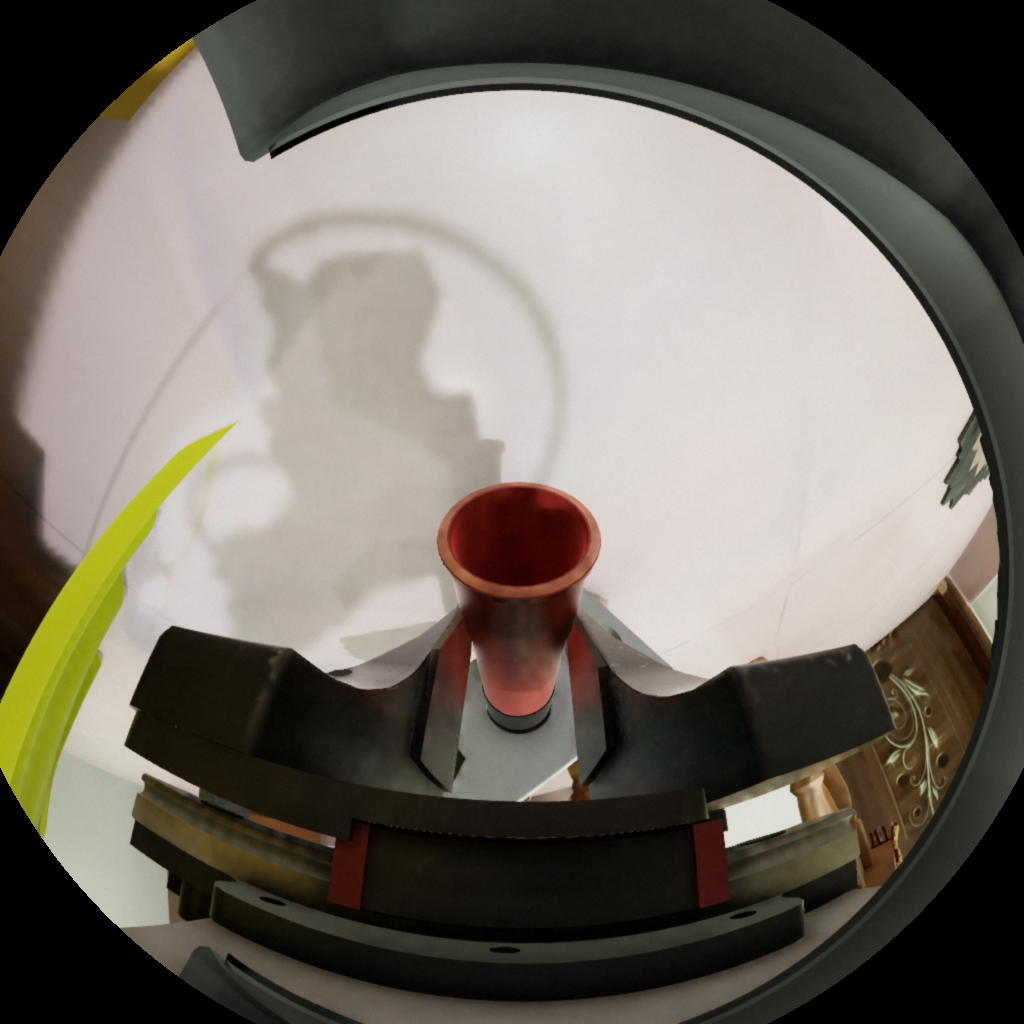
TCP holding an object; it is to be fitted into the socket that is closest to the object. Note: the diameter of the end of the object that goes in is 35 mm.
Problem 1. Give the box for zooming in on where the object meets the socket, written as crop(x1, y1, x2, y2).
crop(410, 520, 660, 770)
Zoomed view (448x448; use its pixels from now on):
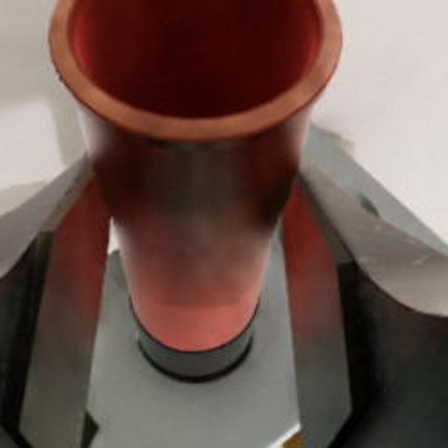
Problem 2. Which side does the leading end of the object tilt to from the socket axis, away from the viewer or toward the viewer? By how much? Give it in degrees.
toward, 1.0°
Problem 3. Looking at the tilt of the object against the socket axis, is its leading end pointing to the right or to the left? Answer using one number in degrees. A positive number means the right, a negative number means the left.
+0.6
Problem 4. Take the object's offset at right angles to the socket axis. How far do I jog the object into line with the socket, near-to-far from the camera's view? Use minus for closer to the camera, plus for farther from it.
+2 mm
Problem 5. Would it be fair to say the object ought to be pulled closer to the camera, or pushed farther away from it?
pushed
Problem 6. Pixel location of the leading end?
[194, 322]
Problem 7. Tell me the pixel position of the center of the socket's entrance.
[195, 328]
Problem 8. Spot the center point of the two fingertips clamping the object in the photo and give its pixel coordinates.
[193, 152]
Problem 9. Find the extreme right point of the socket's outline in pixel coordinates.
[255, 329]
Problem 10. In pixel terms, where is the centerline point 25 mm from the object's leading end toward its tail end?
[194, 290]
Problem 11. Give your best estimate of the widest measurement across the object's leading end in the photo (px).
115 px
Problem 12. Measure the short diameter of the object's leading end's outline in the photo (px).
103 px
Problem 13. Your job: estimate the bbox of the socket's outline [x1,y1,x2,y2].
[136, 275, 255, 383]
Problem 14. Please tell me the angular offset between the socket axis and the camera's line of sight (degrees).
19.7°
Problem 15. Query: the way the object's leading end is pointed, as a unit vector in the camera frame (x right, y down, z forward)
[0.01, 0.75, 0.66]
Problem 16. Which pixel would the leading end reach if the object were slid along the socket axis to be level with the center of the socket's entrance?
[193, 333]
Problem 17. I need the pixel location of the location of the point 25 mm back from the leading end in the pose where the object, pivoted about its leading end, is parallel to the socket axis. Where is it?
[195, 292]
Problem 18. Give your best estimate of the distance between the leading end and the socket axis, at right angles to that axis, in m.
0.002 m
